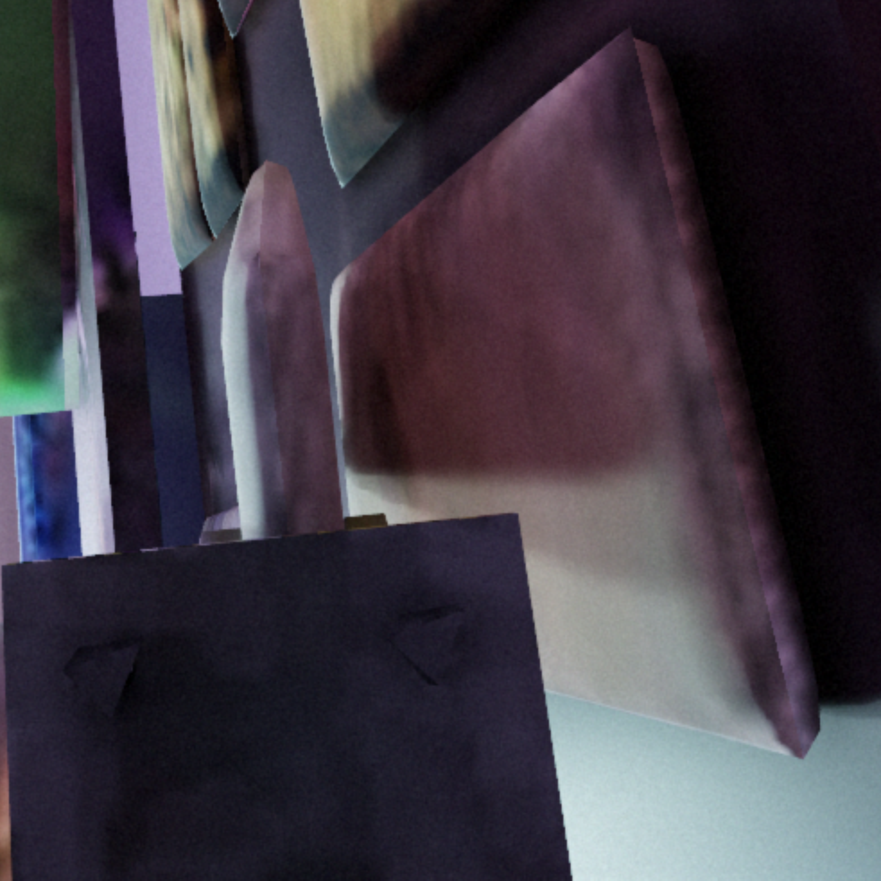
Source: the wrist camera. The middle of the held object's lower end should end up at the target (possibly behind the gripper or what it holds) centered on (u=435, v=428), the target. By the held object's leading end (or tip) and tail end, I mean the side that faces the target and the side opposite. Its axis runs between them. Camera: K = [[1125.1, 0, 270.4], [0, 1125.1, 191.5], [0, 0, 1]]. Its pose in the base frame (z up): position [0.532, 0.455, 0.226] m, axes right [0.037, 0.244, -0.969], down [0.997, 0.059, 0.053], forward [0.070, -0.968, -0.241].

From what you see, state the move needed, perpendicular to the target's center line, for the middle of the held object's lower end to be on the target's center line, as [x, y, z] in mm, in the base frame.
[3.0, -7.6, 0.0]
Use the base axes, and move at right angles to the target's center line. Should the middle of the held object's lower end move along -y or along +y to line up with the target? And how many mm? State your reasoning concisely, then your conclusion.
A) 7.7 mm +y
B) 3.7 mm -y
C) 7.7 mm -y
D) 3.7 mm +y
Move toward the bottom of the picture ≈ 0.6 mm, along [0.96, 0.29, 0.00]
Move to the far side ≈ 8.2 mm, along [0.29, -0.96, 0.00]
y: 0.6 × 0.29 + 8.2 × -0.96 = -7.7 mm
Answer: C
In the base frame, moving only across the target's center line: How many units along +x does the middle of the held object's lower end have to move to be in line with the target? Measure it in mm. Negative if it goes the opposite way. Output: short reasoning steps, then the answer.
Move toward the bottom of the picture ≈ 0.6 mm, along [0.96, 0.29, 0.00]
Move to the far side ≈ 8.2 mm, along [0.29, -0.96, 0.00]
x: 0.6 × 0.96 + 8.2 × 0.29 = 3.0 mm
Answer: 3.0
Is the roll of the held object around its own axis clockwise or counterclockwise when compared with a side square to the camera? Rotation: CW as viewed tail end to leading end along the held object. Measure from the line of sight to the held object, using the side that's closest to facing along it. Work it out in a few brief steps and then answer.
Across its leading end, its midline runs from (302, 194) to (350, 669)
Square to the camera, that would run from (301, 198) to (355, 698)
So it's rolled about 18° clockwise
Answer: Clockwise
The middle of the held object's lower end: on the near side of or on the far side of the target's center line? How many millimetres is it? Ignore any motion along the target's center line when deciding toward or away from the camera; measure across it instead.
Near side, 8.2 mm
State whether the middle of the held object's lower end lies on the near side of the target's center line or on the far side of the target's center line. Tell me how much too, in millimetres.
Near side, 8.2 mm
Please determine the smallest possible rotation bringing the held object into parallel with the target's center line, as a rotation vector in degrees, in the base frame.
[-14, -4, 0]
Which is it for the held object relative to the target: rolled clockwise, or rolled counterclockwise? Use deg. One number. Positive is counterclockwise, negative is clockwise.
-21
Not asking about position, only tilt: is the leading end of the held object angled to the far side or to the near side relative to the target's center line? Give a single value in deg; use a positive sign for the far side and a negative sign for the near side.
-15
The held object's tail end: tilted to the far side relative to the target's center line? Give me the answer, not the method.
Yes
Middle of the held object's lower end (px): (327, 436)
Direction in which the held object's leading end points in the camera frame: [0.99, -0.10, -0.01]
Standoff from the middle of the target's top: 25.1 mm
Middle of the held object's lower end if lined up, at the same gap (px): (316, 441)
